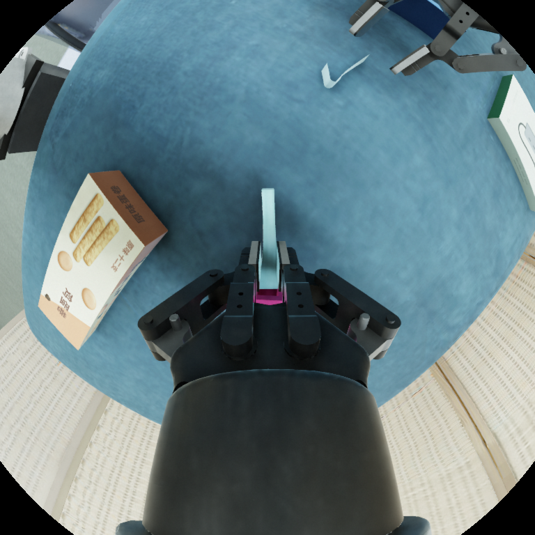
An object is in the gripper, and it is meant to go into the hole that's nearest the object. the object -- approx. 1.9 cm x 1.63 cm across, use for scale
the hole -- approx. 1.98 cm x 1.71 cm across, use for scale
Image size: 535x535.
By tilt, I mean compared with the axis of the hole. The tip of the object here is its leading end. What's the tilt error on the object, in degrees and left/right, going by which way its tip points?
5° right
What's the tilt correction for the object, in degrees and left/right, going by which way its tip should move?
5° left
